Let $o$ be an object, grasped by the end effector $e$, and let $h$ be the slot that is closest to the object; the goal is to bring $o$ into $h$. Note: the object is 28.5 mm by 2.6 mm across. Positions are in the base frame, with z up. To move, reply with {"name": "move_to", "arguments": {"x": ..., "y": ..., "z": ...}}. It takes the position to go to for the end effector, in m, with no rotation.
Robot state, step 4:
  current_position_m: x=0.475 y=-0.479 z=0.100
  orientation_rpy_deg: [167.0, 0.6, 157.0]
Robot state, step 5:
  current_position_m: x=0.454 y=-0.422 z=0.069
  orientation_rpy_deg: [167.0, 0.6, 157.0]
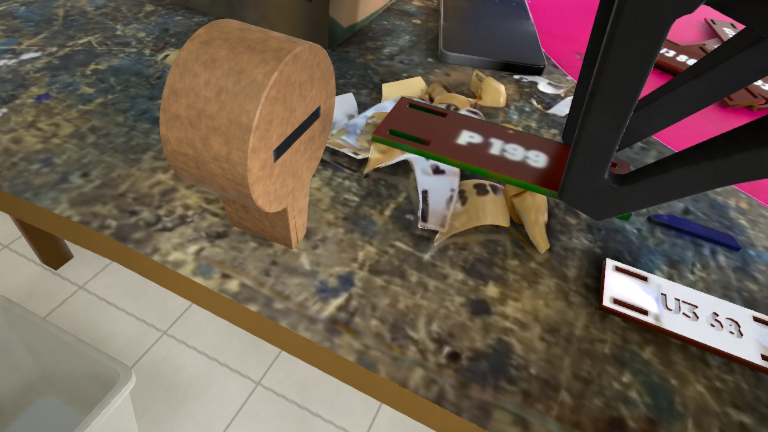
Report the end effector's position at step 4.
x=0.475 y=-0.479 z=0.100
